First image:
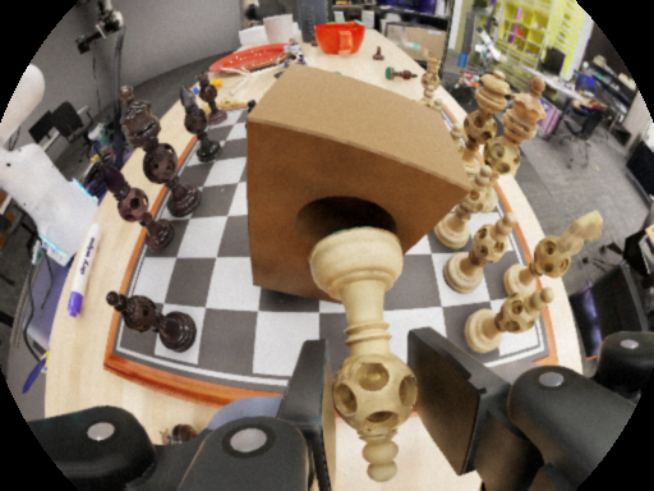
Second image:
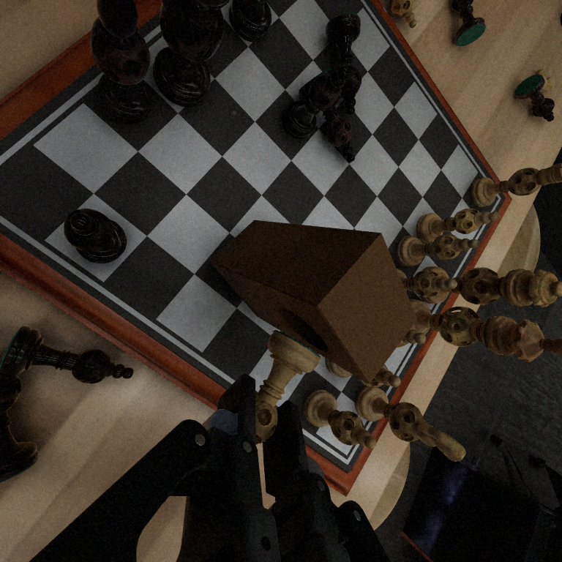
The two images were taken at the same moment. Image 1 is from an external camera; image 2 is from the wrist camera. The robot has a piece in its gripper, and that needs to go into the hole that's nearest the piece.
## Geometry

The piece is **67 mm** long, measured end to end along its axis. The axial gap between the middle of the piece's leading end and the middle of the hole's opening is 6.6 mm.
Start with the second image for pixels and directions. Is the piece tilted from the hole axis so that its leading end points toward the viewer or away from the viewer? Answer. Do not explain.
Toward

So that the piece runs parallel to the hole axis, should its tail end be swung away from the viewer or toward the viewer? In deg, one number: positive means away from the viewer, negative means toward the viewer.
-3.6

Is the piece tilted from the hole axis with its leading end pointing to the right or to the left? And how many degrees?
11.9° left

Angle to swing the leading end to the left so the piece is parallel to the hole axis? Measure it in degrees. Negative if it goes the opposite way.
-11.9

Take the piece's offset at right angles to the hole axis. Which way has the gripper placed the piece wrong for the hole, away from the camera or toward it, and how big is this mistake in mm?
Away from the camera, 3.4 mm.

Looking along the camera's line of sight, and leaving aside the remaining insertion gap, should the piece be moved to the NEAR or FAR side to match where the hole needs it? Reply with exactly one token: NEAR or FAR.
NEAR
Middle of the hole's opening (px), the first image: [345, 231]
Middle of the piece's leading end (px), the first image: [355, 253]
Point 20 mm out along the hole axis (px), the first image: [339, 289]
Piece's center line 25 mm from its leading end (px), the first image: [367, 330]
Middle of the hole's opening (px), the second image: [302, 329]
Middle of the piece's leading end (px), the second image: [297, 343]
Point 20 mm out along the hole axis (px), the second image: [277, 359]
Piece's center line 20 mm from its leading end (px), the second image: [278, 377]
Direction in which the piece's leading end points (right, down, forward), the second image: [0.50, -0.83, 0.25]
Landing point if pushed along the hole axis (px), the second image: [305, 334]
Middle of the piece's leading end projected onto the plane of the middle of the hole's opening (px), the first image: [356, 235]

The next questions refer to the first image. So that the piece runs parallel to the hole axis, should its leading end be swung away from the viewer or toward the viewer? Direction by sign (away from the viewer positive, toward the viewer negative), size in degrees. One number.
-2.2

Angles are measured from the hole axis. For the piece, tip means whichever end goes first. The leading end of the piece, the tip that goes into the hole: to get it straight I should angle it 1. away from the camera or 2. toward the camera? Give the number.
2

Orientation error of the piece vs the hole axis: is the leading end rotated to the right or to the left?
Left

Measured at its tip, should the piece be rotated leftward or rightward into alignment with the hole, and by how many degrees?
Rightward, 12.2°
